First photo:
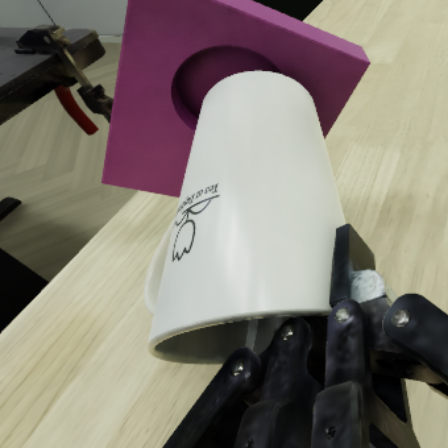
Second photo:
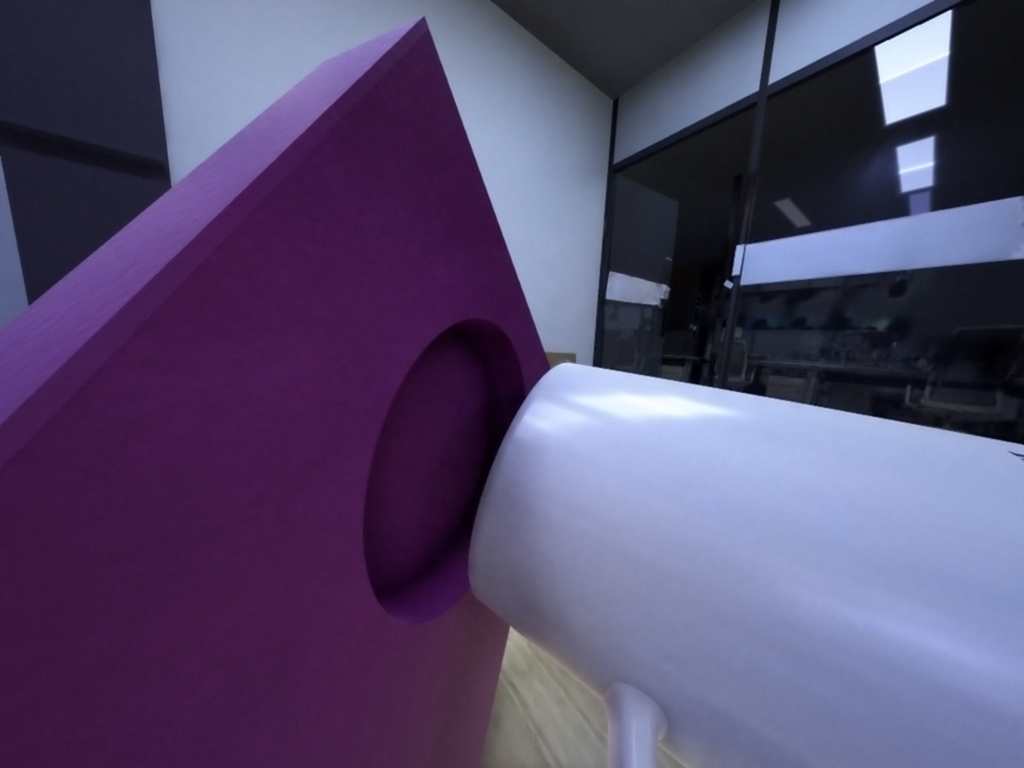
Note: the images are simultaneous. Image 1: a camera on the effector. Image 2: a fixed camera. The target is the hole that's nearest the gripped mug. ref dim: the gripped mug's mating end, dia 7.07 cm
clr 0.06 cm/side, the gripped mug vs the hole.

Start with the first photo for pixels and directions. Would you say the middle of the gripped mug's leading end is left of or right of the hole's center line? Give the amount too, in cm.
right, 1.8 cm

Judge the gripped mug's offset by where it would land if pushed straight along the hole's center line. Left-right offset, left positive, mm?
-18 mm

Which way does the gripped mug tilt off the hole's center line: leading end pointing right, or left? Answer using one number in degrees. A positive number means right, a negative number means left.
1

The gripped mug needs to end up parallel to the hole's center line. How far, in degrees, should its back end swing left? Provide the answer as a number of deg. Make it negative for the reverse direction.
-1

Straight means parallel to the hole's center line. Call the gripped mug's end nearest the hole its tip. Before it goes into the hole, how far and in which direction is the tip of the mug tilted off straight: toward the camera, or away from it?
11° toward the camera

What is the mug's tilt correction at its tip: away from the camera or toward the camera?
The tip needs 11° away from the camera.

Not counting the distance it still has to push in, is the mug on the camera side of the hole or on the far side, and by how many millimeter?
On the far side, 2 mm.
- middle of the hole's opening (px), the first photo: [232, 99]
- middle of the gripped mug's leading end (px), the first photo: [260, 111]
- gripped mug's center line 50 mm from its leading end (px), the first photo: [260, 179]
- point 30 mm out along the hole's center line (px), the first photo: [229, 128]
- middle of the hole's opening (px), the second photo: [478, 458]
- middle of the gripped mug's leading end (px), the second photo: [531, 469]
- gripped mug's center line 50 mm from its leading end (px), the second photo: [721, 553]
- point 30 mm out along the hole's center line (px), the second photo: [595, 483]
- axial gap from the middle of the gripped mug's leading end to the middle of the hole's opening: 0.9 cm
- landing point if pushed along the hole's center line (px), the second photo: [502, 463]
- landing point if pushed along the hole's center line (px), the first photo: [260, 103]

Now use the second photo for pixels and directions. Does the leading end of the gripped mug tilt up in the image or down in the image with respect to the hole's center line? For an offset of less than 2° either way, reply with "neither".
up

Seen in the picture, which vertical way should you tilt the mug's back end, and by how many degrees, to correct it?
Up, 11°
